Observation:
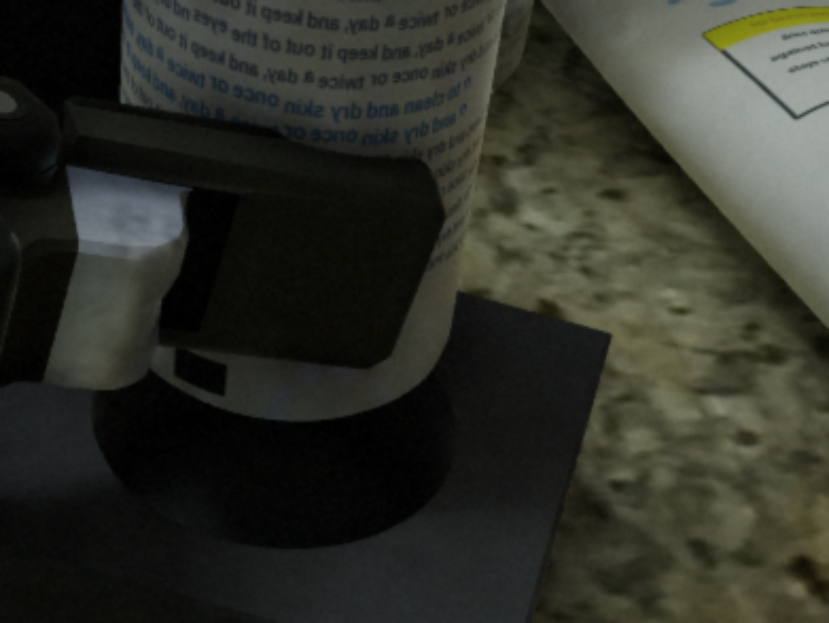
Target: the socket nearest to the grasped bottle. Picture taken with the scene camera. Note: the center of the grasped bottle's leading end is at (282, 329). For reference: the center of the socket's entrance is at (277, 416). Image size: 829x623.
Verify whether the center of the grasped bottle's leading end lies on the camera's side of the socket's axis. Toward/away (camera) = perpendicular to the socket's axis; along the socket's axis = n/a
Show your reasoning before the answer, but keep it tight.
Leading end at (282, 329), socket at (277, 416)
Gap along the axis ≈ 0.9 mm
Pushed straight in, it lands at (282, 335)
Its miss has a component of 80.3 px away from the camera
Scale that way ≈ 5.92 px/mm
Offset = 80.3 / 5.92 = 13.6 mm
So: no
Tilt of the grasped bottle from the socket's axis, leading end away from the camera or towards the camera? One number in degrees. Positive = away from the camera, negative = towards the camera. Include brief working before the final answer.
Leading end at (282, 329)
30 mm back along its center line: (305, 100)
If it were straight, that would be at (309, 108)
The difference has a component of 8.6 px away from the camera
At about 5.43 px/mm, that's 8.6 / 5.43 = 1.6 mm
Its top leans asin(1.6 / 30) = 3° that way, so its leading end points towards the camera
So: -3
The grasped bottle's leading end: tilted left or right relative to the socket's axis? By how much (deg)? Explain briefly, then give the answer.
Leading end at (282, 329)
30 mm back along its center line: (305, 100)
If it were straight, that would be at (309, 108)
The difference has a component of 5.3 px left
At about 9.75 px/mm, that's 5.3 / 9.75 = 0.5 mm
Its top leans asin(0.5 / 30) = 1° that way, so its leading end points right
So: 1° right
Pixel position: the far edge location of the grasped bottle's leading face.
(294, 241)
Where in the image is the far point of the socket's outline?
(291, 301)
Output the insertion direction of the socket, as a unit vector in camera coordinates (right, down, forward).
[-0.18, 0.70, 0.69]
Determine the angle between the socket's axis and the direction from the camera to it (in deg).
47
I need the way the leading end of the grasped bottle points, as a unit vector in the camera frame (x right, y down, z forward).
[-0.16, 0.74, 0.66]
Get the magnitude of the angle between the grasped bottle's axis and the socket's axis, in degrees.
3
